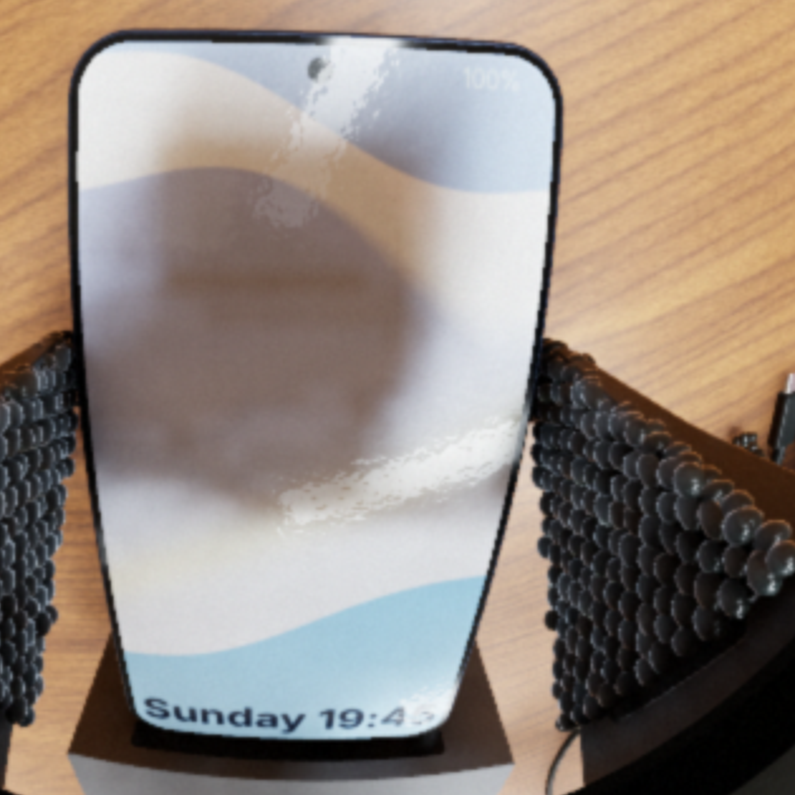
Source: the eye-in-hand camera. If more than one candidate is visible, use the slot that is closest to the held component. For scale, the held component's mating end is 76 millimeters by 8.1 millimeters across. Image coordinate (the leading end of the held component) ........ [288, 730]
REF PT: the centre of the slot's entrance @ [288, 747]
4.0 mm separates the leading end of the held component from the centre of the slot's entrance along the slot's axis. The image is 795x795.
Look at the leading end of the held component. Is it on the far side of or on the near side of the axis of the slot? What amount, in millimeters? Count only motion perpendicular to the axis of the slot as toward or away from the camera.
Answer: 3.4 mm to the far side
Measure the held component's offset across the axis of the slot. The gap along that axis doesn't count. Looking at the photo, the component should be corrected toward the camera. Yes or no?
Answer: Yes
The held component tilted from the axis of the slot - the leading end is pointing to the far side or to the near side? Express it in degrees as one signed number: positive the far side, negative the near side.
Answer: 0
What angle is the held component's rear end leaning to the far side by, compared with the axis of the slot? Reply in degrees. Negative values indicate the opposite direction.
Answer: 0
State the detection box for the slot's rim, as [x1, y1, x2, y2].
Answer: [129, 720, 445, 754]
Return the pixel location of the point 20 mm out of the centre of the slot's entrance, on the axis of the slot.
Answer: [290, 708]
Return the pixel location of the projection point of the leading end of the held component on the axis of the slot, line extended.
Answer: [288, 740]
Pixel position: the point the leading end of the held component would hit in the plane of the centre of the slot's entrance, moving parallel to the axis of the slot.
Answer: [288, 737]
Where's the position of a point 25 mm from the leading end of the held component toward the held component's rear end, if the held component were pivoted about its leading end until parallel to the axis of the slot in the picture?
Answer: [291, 677]
